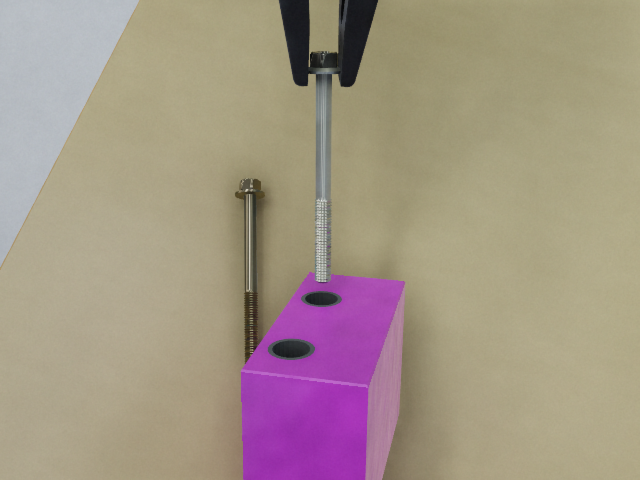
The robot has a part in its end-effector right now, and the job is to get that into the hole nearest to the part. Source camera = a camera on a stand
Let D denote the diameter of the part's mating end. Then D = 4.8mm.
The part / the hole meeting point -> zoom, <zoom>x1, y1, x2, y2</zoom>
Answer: <zoom>220, 160, 380, 320</zoom>
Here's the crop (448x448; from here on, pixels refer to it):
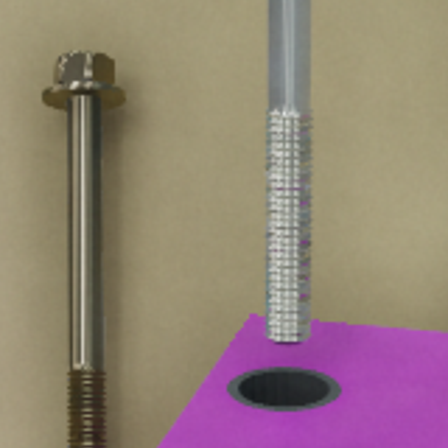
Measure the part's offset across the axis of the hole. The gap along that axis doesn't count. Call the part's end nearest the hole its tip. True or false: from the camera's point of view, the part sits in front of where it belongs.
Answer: False
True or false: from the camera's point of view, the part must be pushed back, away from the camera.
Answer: False
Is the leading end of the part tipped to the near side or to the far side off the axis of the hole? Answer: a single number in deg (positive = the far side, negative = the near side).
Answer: -1
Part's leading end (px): [287, 340]
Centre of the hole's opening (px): [284, 388]
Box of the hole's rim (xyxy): [238, 371, 330, 406]
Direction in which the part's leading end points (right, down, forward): [0.00, 0.96, 0.30]
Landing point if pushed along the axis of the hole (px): [287, 375]
